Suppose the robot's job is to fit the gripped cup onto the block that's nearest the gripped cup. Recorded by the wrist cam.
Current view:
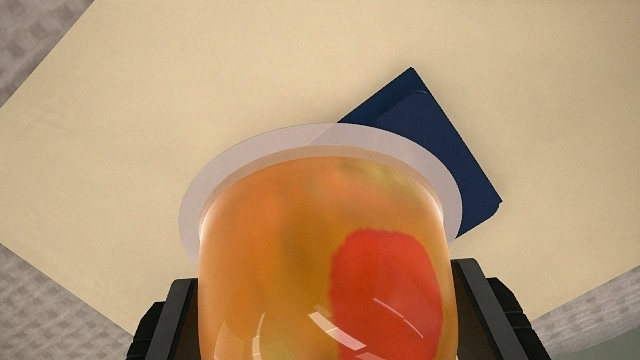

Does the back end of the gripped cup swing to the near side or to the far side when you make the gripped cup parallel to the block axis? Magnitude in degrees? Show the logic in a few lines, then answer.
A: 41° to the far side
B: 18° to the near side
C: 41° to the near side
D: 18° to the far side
If it were straight, the gripped cup would be seen about 35° from end-on
It's seen about 53° from end-on
Its back end leans 53 - 35 = 18° to the far side, so its leading end points to the near side
Answer: B
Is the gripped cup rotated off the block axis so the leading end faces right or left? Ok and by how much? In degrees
right, 3°
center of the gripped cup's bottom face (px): [320, 242]
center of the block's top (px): [400, 197]
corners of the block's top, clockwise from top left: [287, 185], [423, 81], [508, 208], [383, 285]
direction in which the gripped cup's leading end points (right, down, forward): [-0.05, -0.68, 0.73]
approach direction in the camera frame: [-0.03, -0.42, 0.91]
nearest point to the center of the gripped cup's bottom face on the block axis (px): [415, 226]
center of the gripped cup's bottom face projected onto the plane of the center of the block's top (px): [318, 211]
